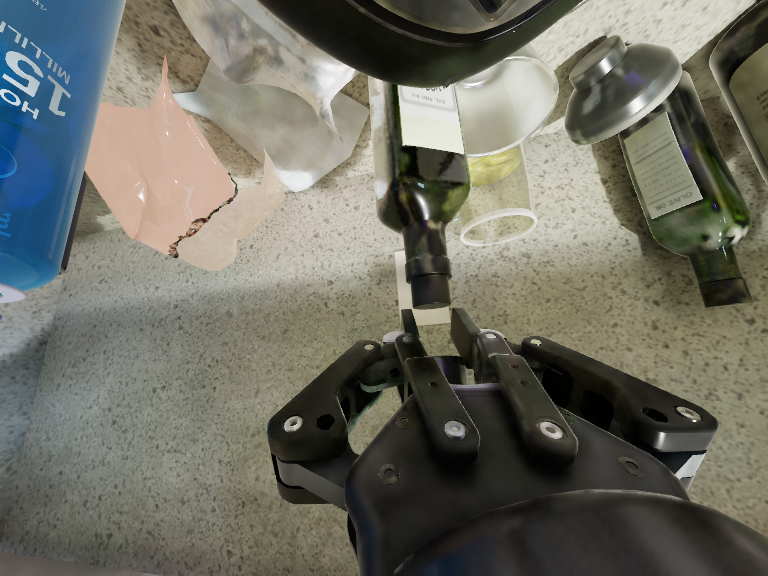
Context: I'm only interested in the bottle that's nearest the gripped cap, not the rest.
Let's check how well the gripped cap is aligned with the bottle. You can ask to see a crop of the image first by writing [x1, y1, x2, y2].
[390, 280, 500, 390]
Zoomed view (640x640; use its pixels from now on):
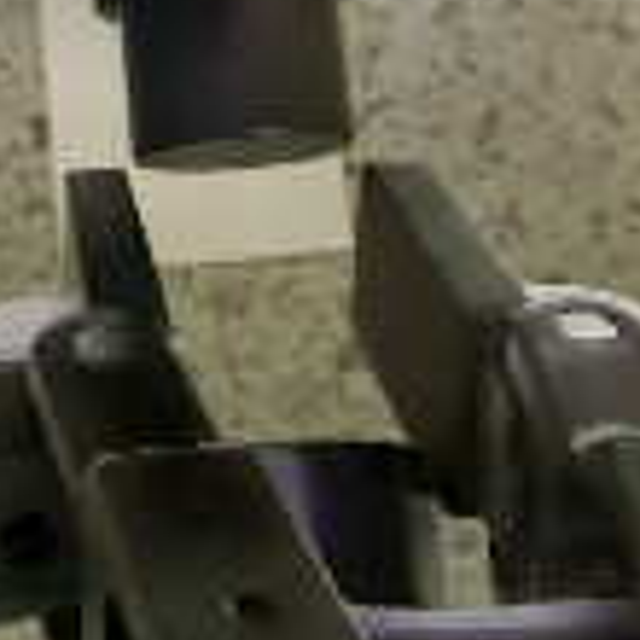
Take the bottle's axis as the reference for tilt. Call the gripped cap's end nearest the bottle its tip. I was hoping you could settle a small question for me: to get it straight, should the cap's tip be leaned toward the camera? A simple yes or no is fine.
Yes
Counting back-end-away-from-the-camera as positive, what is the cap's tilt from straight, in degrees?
-10 degrees
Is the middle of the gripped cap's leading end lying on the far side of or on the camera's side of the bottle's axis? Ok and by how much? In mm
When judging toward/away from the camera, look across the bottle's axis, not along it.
Can't tell exactly from this view: probably between 22 mm to the camera's side and 4 mm to the camera's side. I'd look again from closer, or from another side.
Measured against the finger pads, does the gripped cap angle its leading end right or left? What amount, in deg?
Unclear from this view: somewhere between 7 deg left and 37 deg right. A closer look or another angle would help.
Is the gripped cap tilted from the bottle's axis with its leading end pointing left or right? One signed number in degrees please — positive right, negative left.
1
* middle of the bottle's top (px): (243, 155)
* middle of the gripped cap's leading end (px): (278, 460)
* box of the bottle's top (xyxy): [131, 133, 357, 173]
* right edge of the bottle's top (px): (358, 144)
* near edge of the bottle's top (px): (241, 136)
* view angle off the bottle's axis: 81 deg
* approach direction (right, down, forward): [-0.07, -0.97, 0.24]
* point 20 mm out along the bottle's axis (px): (263, 339)
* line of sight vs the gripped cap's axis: 83 deg
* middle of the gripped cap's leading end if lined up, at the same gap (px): (276, 457)
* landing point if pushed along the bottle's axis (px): (242, 144)
